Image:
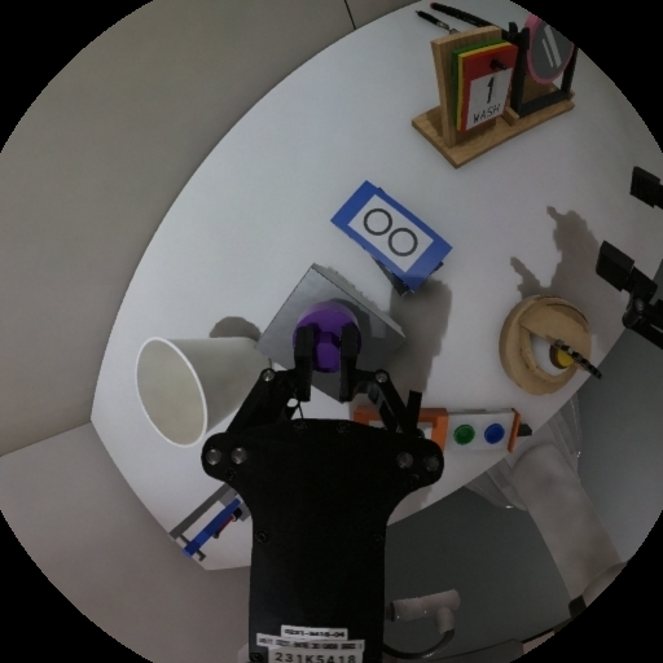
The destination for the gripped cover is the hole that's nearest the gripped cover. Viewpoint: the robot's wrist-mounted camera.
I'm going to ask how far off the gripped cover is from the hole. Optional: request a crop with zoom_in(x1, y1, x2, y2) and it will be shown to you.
zoom_in(260, 220, 450, 410)
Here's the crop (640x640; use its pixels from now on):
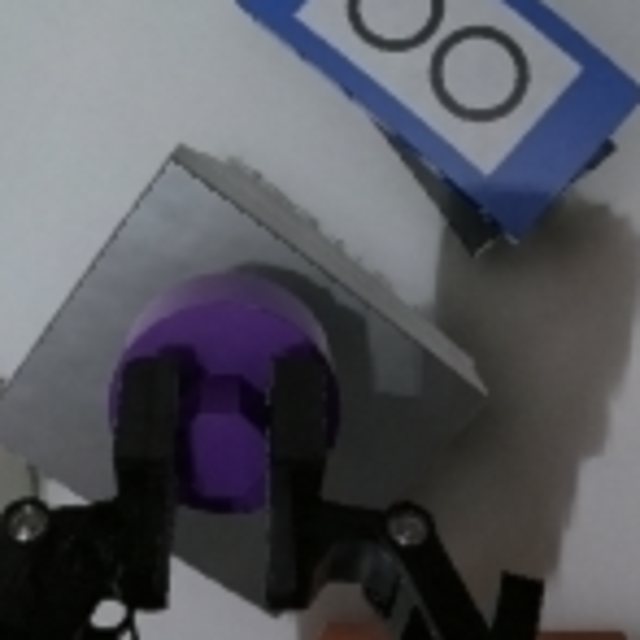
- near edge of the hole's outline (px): [229, 350]
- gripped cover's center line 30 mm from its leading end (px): [221, 448]
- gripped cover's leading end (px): [226, 372]

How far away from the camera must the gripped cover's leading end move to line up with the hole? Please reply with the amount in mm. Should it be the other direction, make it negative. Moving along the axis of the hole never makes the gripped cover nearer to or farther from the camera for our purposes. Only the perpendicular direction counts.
26.2

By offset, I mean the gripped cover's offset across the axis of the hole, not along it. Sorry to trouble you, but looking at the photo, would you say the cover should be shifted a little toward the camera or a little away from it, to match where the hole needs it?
away
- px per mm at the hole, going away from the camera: 4.0
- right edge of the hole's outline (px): [315, 443]
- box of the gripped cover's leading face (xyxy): [122, 272, 330, 464]
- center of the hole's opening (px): [223, 436]
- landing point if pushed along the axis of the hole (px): [230, 325]
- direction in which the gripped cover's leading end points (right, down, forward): [0.01, -0.38, 0.93]
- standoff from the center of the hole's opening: 26.0 mm
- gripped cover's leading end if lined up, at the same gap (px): [218, 497]
